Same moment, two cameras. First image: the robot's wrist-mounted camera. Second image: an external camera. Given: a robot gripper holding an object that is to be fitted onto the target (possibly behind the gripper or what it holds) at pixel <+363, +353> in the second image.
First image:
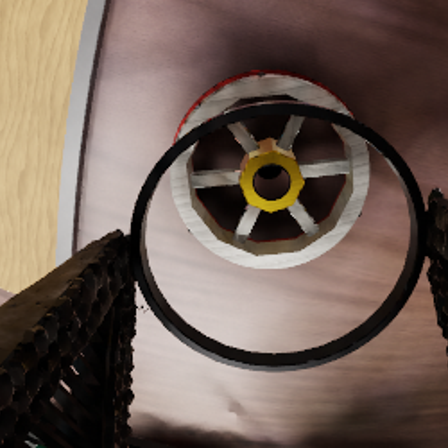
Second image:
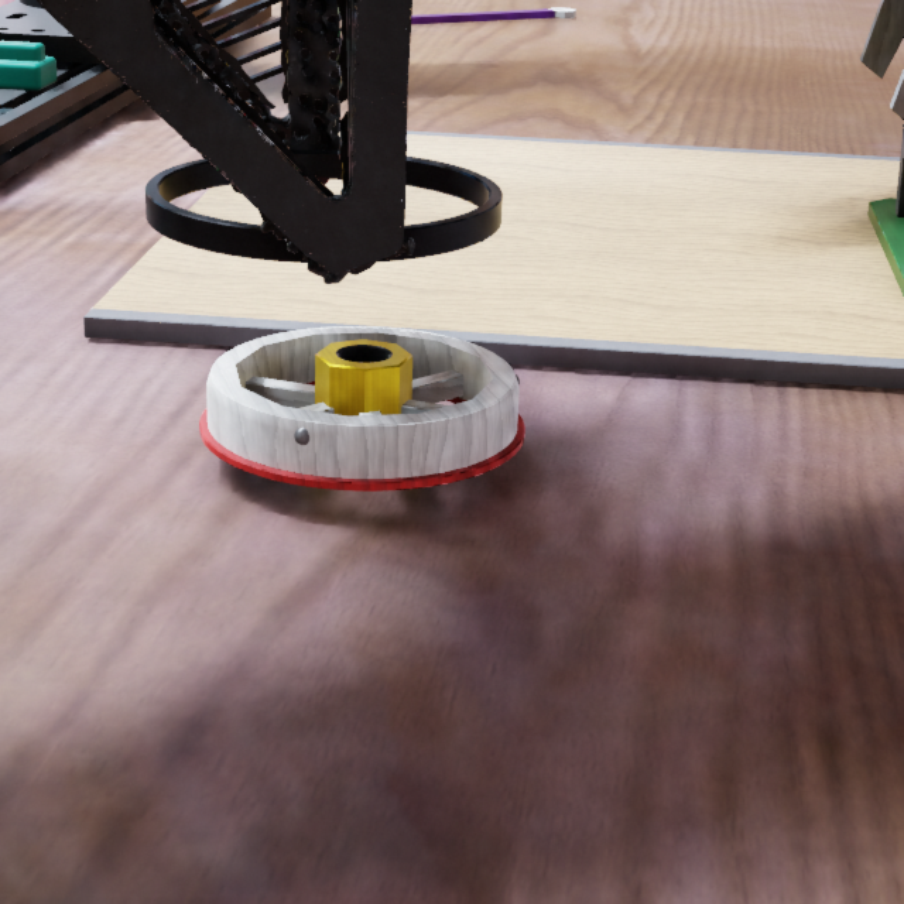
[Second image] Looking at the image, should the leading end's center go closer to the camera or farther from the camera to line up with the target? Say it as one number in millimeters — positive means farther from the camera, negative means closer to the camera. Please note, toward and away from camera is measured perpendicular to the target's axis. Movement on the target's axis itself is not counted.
1.1
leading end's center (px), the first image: (280, 247)
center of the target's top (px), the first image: (272, 183)
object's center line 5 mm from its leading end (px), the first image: (281, 256)
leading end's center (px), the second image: (324, 216)
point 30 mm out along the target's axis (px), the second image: (365, 214)
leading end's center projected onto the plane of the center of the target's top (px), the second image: (323, 354)
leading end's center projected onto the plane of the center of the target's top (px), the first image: (274, 208)
